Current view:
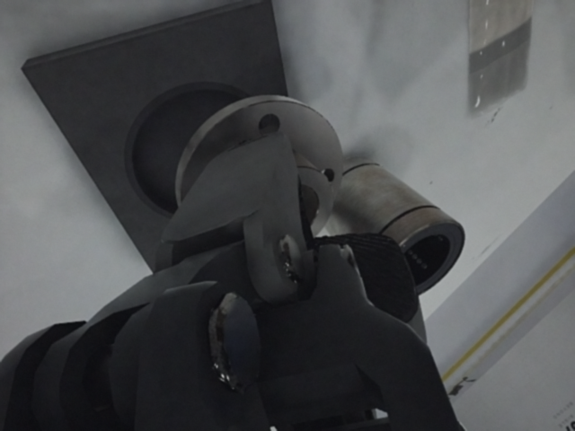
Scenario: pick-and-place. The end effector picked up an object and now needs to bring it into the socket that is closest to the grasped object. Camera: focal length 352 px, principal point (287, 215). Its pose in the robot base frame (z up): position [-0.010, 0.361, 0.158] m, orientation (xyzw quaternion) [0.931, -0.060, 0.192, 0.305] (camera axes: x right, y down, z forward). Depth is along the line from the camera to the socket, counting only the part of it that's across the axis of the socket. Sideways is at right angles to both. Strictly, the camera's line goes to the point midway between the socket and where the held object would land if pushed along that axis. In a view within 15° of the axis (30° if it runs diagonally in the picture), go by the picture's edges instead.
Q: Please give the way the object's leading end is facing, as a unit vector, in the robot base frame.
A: [-0.04, -0.02, -1.00]

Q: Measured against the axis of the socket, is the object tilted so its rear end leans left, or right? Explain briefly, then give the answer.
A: Leading end at (262, 181)
10 mm back along its center line: (274, 195)
If it were straight, that would be at (272, 195)
The difference has a component of 1.5 px right
At about 3.15 px/mm, that's 1.5 / 3.15 = 0.5 mm
Its rear end leans asin(0.5 / 10) = 3° that way, so its leading end points left
So: Right

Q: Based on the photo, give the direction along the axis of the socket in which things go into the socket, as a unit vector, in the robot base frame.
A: [0.00, 0.00, -1.00]

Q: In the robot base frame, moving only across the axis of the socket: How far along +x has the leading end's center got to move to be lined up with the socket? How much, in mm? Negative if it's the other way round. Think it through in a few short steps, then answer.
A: Move right ≈ -13.6 mm, along [0.92, 0.39, 0.00]
Move to the far side ≈ 7.6 mm, along [0.39, -0.92, 0.00]
x: -13.6 × 0.92 + 7.6 × 0.39 = -9.5 mm
So: -9.5

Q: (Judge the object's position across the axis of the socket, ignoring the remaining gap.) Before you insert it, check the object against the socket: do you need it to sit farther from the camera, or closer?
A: Farther

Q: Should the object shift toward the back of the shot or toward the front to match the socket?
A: Toward the back

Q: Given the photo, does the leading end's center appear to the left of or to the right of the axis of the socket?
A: Right

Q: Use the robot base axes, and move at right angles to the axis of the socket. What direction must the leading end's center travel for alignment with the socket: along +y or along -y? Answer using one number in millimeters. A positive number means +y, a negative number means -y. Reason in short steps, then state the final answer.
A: Move right ≈ -13.6 mm, along [0.92, 0.39, 0.00]
Move to the far side ≈ 7.6 mm, along [0.39, -0.92, 0.00]
y: -13.6 × 0.39 + 7.6 × -0.92 = -12.3 mm
So: -12.3
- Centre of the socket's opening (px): (207, 160)
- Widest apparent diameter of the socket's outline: 142 px
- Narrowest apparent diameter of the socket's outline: 127 px
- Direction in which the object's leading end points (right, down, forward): [-0.43, -0.52, 0.74]
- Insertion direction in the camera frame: [-0.39, -0.54, 0.74]
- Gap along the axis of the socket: 46.1 mm
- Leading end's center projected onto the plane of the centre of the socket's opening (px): (225, 131)
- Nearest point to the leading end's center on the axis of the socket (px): (237, 216)
